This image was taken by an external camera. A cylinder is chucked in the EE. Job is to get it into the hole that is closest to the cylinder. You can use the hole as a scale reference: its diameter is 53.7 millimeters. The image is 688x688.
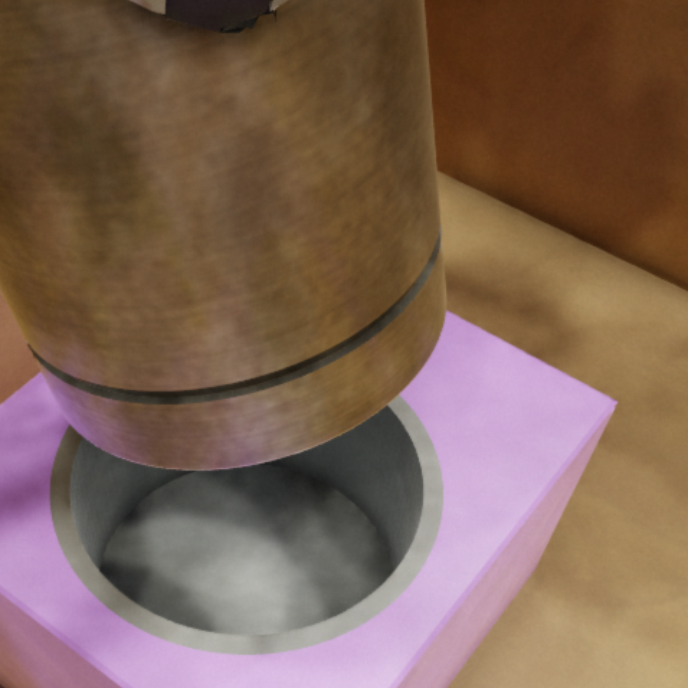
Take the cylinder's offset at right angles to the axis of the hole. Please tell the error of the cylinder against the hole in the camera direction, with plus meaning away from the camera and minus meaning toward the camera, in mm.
+2 mm
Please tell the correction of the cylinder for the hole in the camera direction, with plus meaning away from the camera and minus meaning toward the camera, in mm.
-2 mm
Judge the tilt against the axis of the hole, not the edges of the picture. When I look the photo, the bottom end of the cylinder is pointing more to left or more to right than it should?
right
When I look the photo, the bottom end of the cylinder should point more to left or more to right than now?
left
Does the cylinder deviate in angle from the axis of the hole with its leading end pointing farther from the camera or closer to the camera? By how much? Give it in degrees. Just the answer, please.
Closer, 7.5°
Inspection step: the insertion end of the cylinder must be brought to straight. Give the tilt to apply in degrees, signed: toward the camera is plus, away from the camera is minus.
-7.5°
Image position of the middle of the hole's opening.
(247, 477)
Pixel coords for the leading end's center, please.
(243, 326)
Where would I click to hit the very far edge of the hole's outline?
(247, 348)
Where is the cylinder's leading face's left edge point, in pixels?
(54, 360)
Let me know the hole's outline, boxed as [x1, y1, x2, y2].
[69, 348, 423, 634]
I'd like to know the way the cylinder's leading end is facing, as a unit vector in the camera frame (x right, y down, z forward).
[0.21, 0.62, 0.76]
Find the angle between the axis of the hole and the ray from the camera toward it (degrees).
36.4°
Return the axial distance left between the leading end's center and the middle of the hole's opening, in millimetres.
30 mm
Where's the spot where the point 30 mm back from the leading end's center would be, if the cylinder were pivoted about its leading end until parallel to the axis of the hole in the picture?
(243, 112)
